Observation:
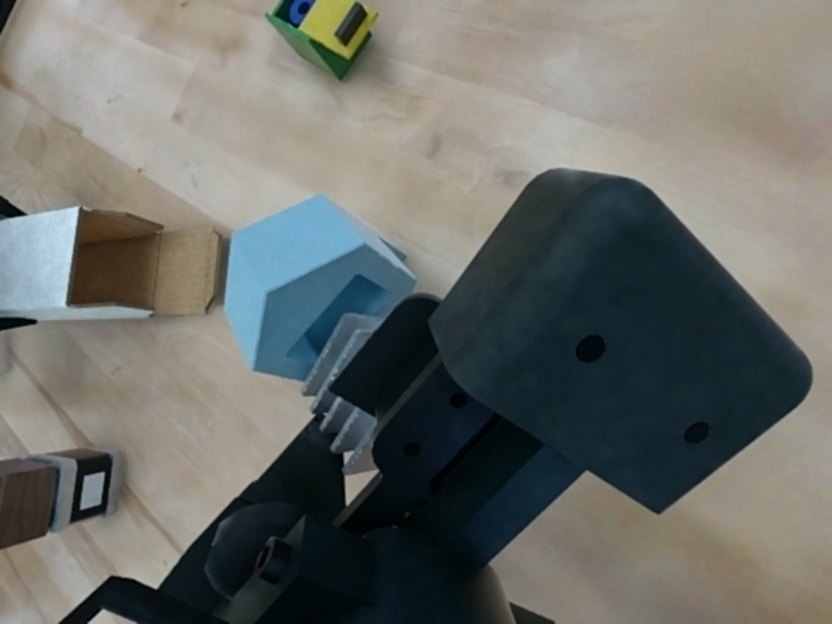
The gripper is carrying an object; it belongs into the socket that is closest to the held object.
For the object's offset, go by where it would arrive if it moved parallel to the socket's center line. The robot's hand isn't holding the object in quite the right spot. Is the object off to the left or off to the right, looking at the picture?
It's off to the left.
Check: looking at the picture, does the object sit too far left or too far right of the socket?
Too far left
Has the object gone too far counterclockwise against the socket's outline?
Yes
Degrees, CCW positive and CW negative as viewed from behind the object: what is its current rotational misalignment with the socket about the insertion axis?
14°
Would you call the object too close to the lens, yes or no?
No
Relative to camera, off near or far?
Far
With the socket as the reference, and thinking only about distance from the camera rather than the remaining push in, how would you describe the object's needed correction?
Closer to the camera
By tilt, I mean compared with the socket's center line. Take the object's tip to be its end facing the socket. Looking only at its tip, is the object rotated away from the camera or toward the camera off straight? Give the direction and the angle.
Away from the camera, 3°
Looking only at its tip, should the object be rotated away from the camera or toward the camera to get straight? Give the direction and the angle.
Toward the camera, 3°
